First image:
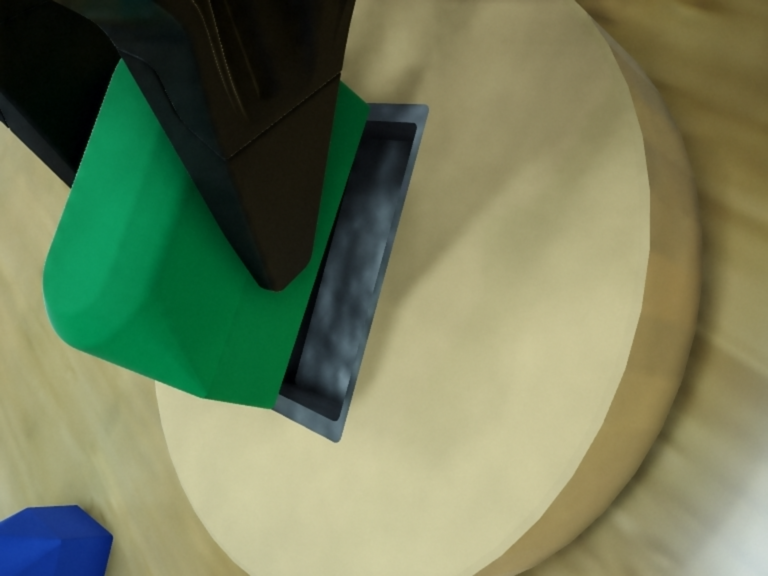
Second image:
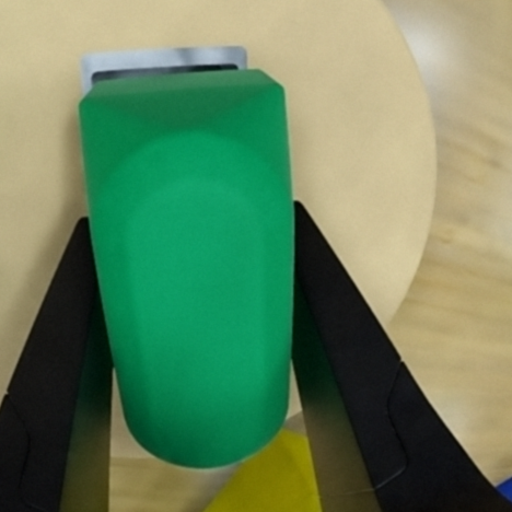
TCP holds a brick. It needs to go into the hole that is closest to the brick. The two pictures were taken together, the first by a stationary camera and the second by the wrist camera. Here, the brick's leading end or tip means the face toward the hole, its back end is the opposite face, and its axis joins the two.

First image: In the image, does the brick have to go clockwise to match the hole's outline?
Yes.
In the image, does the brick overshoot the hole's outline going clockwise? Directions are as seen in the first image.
No.
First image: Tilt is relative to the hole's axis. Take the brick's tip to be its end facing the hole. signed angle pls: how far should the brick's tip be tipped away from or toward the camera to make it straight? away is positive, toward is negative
-9.7°
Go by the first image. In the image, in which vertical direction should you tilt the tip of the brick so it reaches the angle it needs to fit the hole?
Up
